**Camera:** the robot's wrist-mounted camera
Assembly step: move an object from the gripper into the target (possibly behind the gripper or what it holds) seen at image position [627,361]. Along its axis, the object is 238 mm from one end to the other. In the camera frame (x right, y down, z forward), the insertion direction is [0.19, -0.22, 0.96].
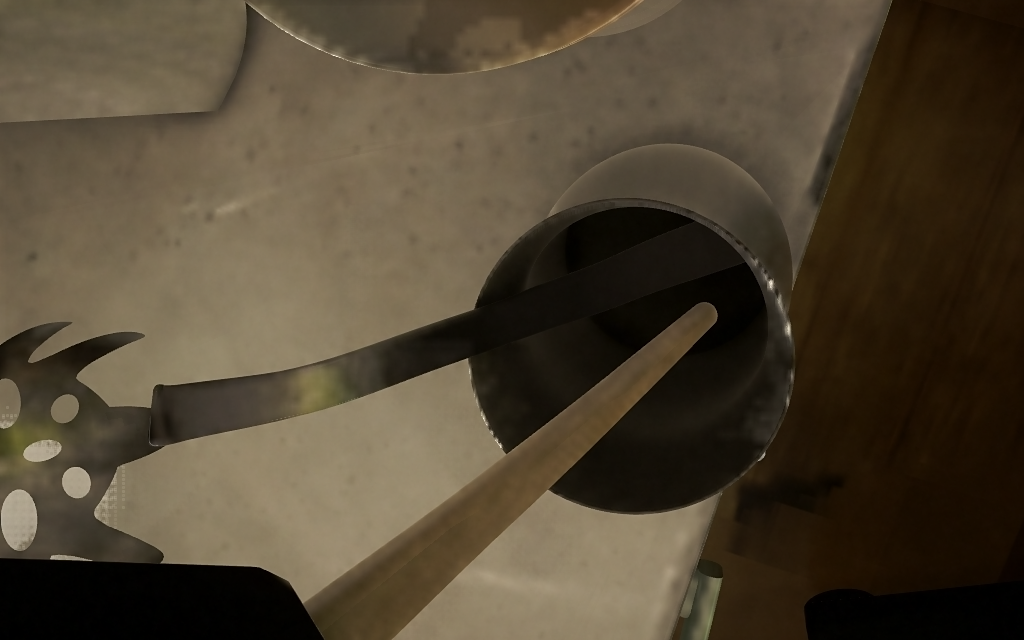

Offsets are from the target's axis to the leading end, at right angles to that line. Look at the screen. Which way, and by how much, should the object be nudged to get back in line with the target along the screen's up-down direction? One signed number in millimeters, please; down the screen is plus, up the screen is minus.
+17.5 mm
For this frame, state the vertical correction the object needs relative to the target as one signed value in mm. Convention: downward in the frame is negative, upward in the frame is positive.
-17.5 mm
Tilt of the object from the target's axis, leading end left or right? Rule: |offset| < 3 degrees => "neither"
Right
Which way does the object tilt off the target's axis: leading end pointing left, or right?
Right
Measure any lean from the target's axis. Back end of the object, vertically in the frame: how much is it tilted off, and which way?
6°, up
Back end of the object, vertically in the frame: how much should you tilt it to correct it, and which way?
6°, down
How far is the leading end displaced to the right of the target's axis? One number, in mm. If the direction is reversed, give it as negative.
19.2
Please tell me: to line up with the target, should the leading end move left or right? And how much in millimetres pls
Left, 19.2 mm
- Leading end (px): [705, 314]
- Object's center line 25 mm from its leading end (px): [688, 328]
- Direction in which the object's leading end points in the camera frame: [0.29, -0.12, 0.95]
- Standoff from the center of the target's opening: 21.8 mm
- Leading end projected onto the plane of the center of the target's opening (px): [709, 294]
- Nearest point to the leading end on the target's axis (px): [617, 385]
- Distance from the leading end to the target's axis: 25.9 mm
